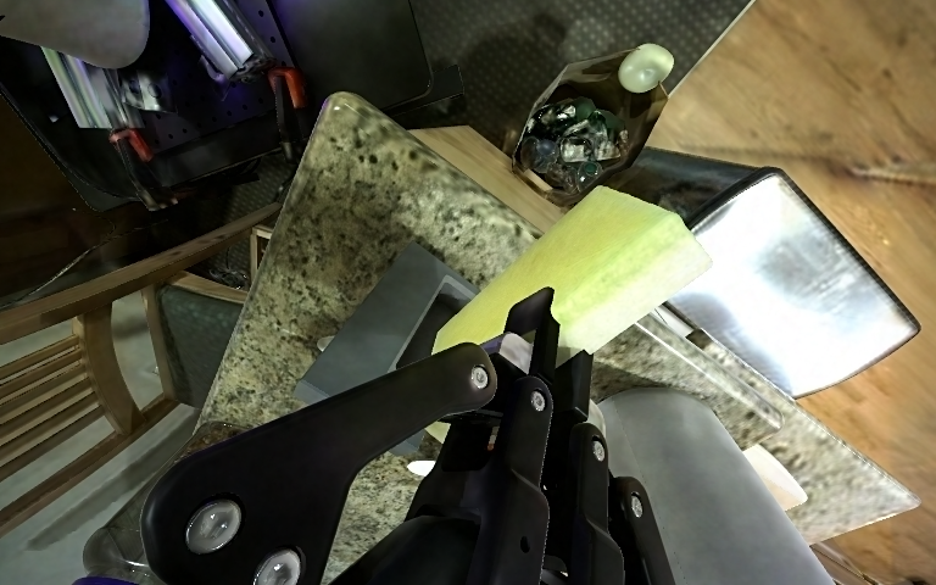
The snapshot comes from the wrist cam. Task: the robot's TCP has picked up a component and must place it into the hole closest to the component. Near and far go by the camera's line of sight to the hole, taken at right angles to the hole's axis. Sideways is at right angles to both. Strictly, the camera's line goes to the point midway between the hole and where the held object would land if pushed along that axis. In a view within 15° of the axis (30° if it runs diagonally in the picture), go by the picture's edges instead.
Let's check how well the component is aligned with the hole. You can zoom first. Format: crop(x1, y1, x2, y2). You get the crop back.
crop(210, 5, 790, 585)
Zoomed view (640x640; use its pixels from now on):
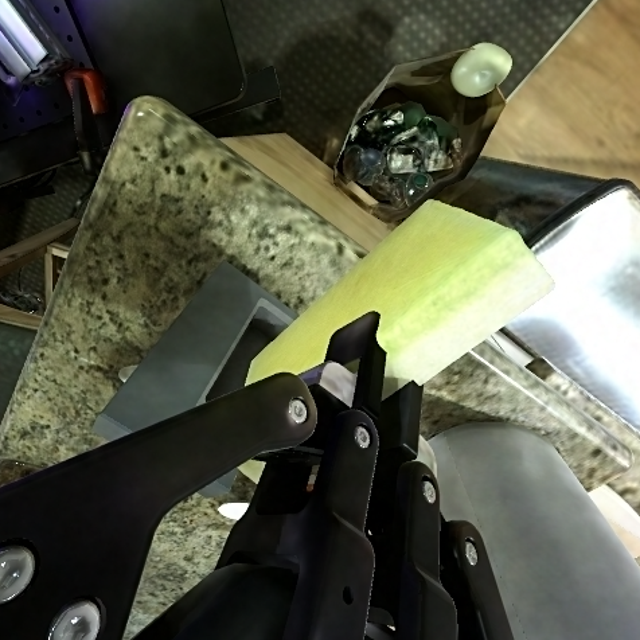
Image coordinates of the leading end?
(256, 416)
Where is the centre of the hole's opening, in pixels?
(253, 359)
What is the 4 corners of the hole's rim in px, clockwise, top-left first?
(260, 304), (292, 327), (244, 428), (202, 401)
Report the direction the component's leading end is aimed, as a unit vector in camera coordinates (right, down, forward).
[-0.69, 0.64, 0.33]
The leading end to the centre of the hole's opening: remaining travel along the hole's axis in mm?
20 mm
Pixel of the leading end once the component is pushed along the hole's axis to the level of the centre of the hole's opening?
(238, 427)
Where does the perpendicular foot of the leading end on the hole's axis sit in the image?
(270, 345)
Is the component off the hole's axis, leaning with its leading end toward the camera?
Yes
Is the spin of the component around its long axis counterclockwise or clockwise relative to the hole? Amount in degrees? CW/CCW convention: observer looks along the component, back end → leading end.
Counterclockwise, 0.2 degrees
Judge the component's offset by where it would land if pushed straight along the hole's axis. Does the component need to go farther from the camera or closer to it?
Farther from the camera, by 30 mm.
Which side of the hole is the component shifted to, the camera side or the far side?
The camera side, 30 mm.
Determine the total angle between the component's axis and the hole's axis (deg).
27.6 degrees
